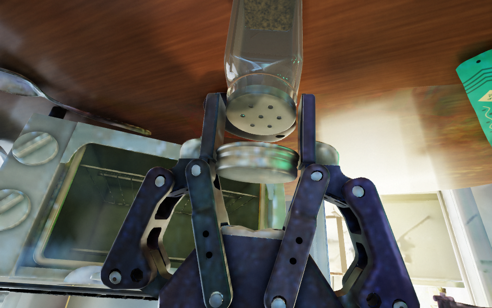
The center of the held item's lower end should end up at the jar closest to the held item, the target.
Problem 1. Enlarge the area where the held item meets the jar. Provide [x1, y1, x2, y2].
[190, 80, 340, 230]
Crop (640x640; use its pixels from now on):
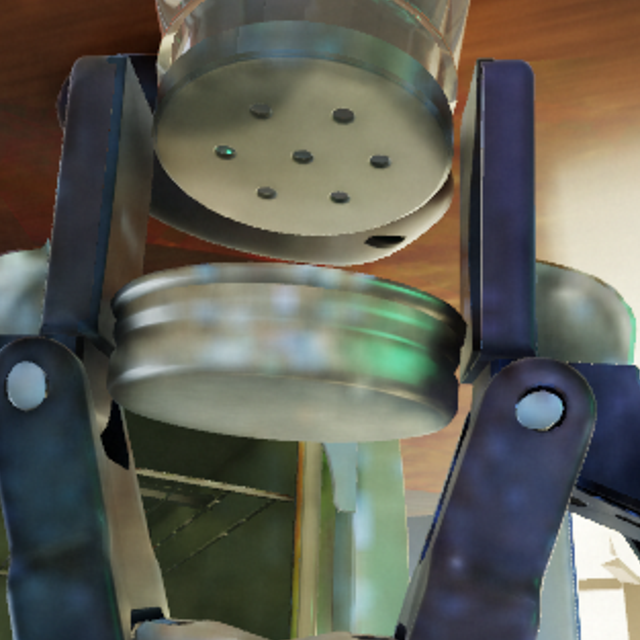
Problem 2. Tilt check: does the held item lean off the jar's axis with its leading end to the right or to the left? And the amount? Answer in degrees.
0 deg
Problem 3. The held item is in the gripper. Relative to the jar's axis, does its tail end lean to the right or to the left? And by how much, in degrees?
0 deg
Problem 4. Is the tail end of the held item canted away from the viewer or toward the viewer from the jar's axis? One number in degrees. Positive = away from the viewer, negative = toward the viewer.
+11
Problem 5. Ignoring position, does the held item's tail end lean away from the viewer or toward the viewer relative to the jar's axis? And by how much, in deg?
Away, 11 deg
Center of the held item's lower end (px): [290, 321]
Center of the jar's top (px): [300, 159]
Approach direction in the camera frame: [0.06, -0.89, 0.45]
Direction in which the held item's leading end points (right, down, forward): [0.06, -0.96, 0.27]
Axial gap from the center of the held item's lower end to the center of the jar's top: 23.7 mm
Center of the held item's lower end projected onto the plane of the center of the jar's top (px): [297, 169]
